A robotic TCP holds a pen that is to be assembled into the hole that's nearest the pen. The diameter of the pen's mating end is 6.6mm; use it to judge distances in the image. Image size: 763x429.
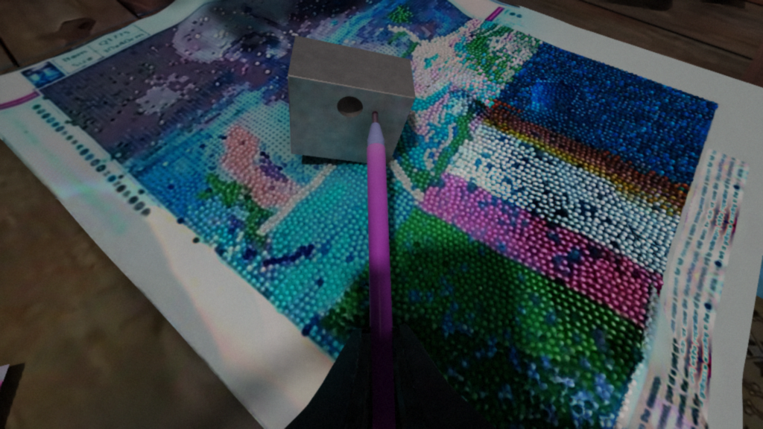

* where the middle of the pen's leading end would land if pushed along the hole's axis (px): [374, 112]

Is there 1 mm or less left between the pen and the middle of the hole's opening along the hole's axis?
yes
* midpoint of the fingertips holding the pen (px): [381, 343]
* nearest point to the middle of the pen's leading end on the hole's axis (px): [350, 107]
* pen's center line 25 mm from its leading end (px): [376, 167]
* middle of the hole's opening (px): [350, 107]

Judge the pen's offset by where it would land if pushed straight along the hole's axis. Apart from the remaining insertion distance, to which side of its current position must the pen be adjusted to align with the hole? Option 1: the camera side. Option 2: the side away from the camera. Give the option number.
1
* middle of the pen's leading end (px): [375, 112]
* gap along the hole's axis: 0.5 mm

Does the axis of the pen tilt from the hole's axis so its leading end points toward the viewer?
yes
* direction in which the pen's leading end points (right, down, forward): [-0.03, -0.95, 0.33]

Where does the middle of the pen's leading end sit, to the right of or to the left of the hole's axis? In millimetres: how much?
10.0 mm right

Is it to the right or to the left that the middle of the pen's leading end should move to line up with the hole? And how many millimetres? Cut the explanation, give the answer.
10.0 mm left
